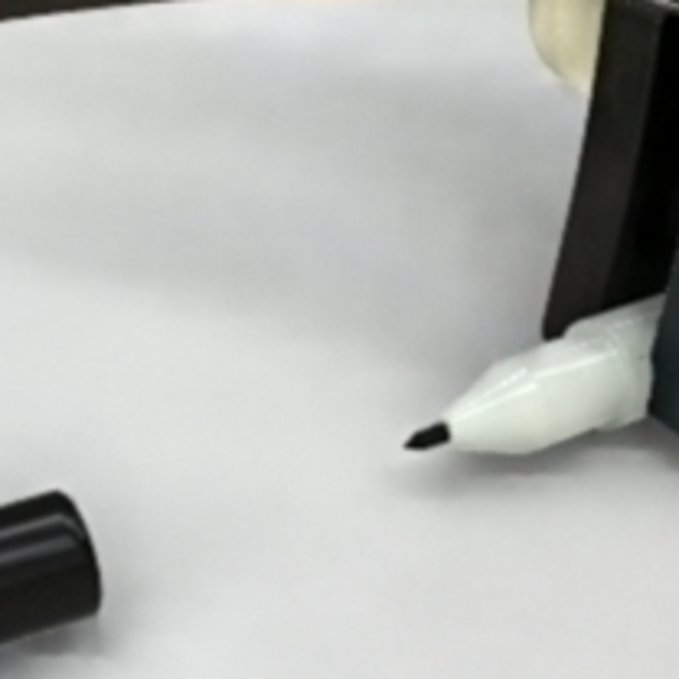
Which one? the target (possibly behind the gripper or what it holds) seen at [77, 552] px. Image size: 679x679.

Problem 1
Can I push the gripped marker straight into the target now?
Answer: Yes. It's lined up and straight, so push it straight in.
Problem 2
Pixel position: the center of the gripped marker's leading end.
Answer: (400, 447)
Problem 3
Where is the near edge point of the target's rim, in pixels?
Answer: (93, 547)
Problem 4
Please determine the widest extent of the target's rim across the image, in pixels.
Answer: 113
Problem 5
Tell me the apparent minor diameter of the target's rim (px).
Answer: 30
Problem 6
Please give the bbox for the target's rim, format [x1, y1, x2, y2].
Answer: [56, 498, 100, 606]
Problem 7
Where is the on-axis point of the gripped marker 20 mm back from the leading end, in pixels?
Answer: (557, 390)
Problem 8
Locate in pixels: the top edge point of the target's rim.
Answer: (60, 497)
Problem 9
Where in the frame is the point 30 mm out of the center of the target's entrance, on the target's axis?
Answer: (396, 447)
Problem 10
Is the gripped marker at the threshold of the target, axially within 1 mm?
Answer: no
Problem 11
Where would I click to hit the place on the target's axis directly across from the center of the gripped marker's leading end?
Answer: (399, 446)
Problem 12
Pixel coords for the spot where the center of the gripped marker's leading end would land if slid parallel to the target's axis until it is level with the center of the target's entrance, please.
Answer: (78, 554)
